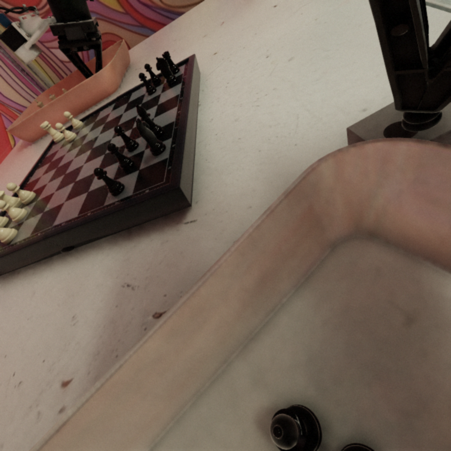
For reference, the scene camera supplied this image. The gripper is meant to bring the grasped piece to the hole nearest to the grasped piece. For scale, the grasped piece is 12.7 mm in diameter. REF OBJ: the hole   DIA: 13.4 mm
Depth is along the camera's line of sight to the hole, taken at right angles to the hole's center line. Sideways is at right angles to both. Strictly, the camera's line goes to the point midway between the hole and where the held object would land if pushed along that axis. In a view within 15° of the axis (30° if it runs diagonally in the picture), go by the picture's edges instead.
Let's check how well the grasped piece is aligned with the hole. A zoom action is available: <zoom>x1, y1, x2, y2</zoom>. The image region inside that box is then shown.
<zoom>341, 90, 451, 200</zoom>
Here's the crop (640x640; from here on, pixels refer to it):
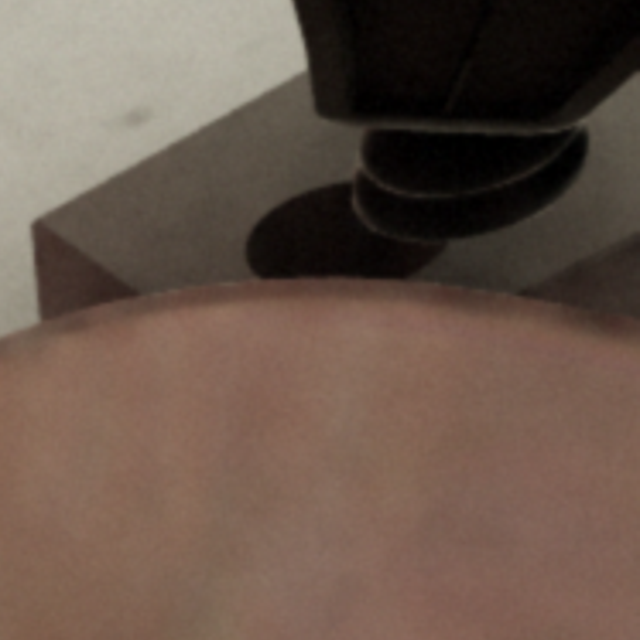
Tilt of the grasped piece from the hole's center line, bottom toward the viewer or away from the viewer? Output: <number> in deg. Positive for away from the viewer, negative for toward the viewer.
-0.1
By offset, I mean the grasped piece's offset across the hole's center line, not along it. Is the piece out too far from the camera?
No
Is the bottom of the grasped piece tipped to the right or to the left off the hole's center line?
Right
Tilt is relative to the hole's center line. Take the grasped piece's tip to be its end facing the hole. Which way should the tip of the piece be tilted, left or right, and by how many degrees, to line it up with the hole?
Left, 4.3 degrees
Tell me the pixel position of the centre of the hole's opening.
x=346, y=236
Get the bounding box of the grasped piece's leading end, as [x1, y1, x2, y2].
[353, 122, 585, 246]
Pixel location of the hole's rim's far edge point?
x=354, y=180
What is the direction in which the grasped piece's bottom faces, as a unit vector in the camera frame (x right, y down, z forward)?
[0.48, 0.57, 0.67]
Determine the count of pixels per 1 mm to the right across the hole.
15.7
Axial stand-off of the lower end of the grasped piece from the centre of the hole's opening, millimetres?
9 mm
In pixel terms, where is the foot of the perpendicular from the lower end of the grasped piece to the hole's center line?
x=355, y=139
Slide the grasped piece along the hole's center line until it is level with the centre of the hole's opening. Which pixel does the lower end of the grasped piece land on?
x=448, y=283
